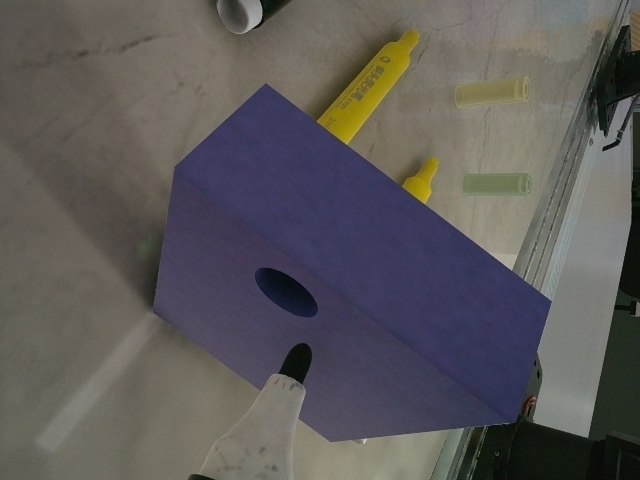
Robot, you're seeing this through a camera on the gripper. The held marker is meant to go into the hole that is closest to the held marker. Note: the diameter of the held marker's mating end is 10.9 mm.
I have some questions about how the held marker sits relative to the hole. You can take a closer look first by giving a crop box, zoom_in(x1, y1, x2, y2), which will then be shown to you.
zoom_in(50, 110, 420, 480)
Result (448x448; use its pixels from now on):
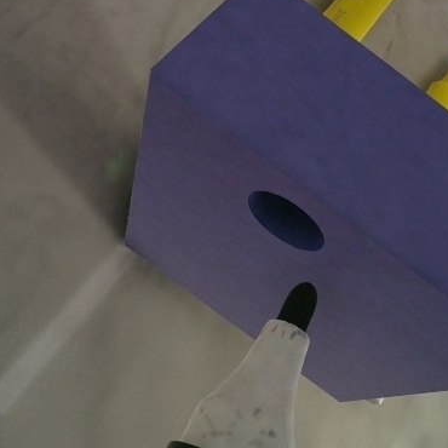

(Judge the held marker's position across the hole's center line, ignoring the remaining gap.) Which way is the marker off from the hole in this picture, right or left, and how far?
Right, 8 mm

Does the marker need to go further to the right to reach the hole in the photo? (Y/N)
N

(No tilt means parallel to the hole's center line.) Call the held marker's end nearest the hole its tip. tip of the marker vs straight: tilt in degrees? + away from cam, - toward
+4.2°

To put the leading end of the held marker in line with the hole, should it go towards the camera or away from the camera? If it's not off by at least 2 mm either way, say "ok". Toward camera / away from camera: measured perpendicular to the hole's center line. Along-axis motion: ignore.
Towards

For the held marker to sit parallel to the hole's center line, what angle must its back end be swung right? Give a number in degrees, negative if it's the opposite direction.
-7.4
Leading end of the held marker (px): (309, 283)
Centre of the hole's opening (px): (285, 222)
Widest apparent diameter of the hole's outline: 90 px
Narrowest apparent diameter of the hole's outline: 38 px
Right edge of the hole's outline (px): (322, 247)
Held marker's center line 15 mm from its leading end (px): (266, 381)
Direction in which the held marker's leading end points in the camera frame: [0.36, -0.72, 0.59]
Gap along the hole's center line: 5 mm
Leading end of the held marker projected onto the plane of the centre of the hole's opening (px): (325, 258)
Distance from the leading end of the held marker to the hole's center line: 9 mm
